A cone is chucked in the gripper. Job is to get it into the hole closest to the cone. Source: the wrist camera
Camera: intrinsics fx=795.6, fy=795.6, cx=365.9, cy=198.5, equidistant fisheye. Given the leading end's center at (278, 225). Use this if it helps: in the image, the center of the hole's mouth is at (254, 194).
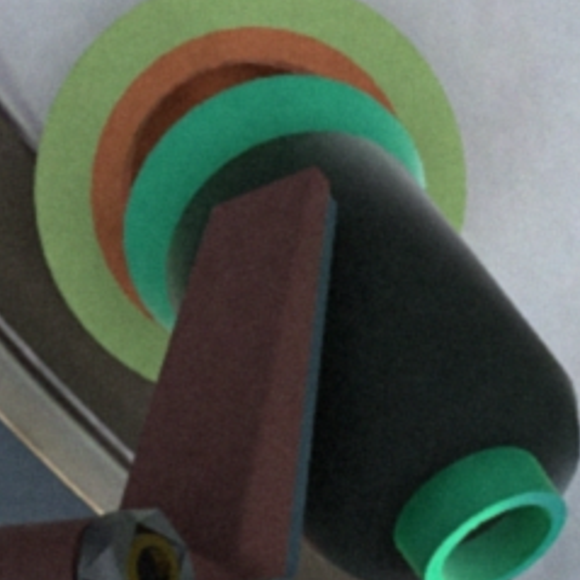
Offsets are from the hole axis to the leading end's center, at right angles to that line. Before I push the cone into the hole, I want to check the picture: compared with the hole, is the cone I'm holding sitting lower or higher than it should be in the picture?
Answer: lower

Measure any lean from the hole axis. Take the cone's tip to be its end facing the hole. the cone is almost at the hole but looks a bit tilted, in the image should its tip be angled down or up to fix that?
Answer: its tip should be angled down.

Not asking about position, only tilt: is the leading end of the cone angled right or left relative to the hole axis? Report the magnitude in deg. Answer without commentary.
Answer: left, 11 deg

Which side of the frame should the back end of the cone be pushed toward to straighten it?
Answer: Left

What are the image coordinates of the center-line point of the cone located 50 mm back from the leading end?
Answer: (363, 365)

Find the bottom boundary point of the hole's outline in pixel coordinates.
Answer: (258, 326)

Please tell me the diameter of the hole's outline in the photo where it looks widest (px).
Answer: 270 px

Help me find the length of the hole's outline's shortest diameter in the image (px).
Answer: 262 px

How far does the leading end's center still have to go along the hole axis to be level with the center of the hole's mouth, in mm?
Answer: Unclear when looking along the axis: about 20 to 42 mm. A look from the side would help.

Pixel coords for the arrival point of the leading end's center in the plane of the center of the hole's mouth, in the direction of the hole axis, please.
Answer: (266, 206)

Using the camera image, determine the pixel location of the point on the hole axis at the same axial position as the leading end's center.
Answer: (265, 212)
